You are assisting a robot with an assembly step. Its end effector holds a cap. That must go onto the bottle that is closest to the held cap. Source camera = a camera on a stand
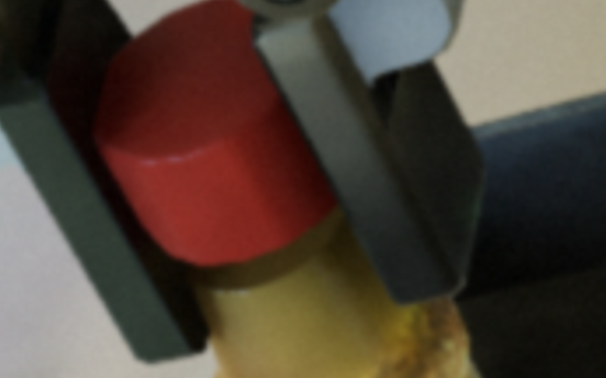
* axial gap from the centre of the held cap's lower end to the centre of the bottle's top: 7.1 mm
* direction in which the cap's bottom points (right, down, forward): [0.39, 0.70, 0.60]
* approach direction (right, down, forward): [0.38, 0.69, 0.61]
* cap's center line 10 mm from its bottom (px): (216, 107)
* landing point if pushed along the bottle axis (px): (285, 232)
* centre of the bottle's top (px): (263, 227)

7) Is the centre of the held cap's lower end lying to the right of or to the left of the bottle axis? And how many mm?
1.7 mm right

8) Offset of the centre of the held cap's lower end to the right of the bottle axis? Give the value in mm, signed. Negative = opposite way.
1.7

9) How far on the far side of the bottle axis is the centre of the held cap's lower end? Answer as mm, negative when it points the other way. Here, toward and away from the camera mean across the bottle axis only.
-2.6

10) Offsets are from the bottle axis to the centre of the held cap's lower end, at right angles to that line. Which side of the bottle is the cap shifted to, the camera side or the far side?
The camera side, 2.6 mm.
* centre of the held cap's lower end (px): (257, 181)
